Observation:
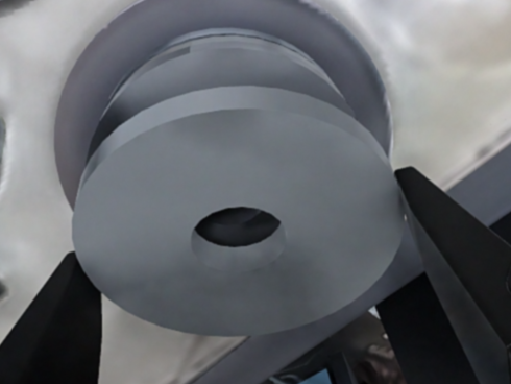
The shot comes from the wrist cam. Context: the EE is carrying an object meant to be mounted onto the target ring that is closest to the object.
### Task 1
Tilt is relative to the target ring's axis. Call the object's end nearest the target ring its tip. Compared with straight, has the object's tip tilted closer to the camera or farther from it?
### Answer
Closer to the camera.

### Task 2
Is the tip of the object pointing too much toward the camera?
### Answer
Yes

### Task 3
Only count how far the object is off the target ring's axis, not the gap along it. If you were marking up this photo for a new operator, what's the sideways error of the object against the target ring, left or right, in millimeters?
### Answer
Right, 1.3 mm
